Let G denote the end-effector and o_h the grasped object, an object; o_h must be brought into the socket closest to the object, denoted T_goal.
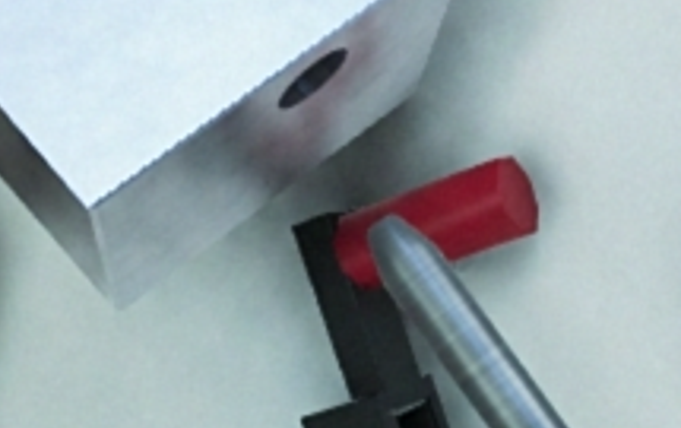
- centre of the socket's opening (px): (312, 79)
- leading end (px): (380, 224)
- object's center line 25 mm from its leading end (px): (500, 389)
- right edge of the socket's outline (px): (347, 50)
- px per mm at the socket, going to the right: 8.2
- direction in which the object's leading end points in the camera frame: [-0.59, -0.81, 0.00]
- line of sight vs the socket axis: 76°
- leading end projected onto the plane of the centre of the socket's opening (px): (280, 104)
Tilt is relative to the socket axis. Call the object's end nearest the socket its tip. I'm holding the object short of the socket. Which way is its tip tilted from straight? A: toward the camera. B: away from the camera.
B
